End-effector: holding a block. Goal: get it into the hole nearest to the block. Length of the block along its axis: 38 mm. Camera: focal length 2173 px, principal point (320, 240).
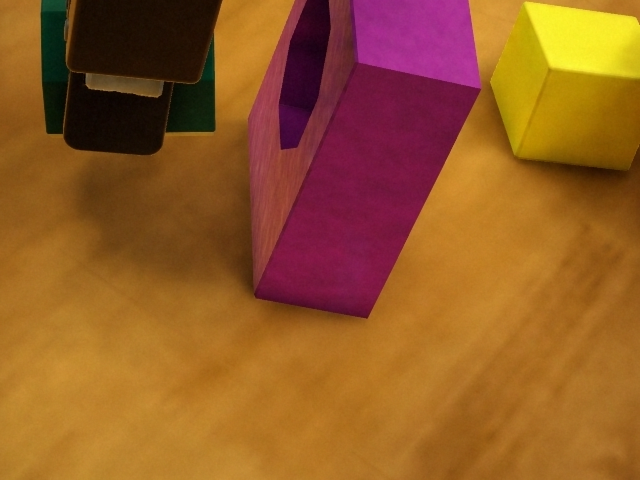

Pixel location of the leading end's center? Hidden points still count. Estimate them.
(214, 51)
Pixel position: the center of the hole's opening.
(303, 67)
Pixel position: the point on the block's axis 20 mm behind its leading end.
(126, 52)
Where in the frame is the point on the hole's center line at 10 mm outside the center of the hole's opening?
(262, 58)
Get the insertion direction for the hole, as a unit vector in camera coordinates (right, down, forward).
[0.95, 0.18, 0.25]
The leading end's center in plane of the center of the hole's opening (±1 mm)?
No
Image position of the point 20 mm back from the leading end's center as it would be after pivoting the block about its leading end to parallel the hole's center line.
(128, 33)
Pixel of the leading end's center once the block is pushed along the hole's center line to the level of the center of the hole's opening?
(303, 70)
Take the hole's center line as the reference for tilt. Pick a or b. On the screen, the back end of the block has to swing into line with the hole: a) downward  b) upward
b
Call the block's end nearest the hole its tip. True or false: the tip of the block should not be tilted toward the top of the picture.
True
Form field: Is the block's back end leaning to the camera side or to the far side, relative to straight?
The back end leans 10° to the far side.
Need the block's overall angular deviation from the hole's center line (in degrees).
16
